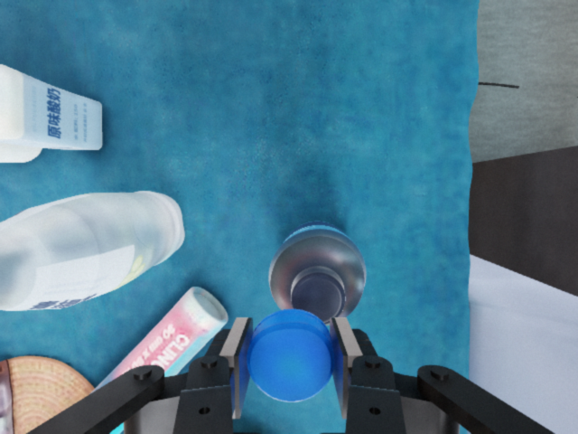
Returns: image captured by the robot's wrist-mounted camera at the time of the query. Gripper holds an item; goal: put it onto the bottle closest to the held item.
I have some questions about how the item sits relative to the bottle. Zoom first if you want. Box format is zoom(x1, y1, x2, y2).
zoom(210, 210, 410, 410)
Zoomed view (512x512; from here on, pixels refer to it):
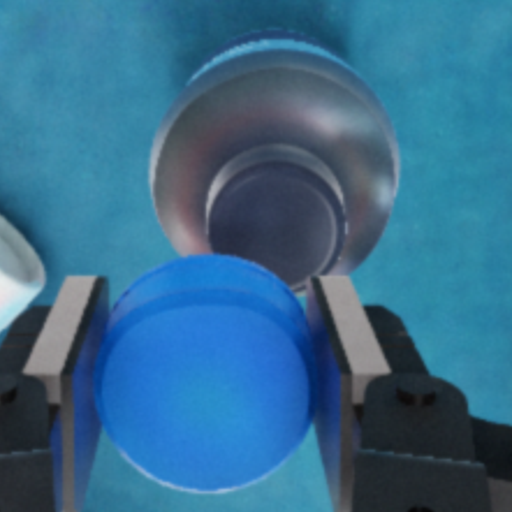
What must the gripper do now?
Swing the item's tail end 3° left, pivoting on its leading end. Move the item 12 mm right and 10 mm closer to the camera. Then slide it straight on.
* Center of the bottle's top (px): (277, 232)
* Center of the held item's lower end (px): (207, 348)
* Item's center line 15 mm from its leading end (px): (208, 394)
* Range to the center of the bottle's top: 17.9 cm
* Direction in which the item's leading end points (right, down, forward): [0.00, -0.09, 1.00]
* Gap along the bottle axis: 30 mm
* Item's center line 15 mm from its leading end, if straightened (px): (202, 394)
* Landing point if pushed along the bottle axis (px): (214, 280)
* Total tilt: 3°
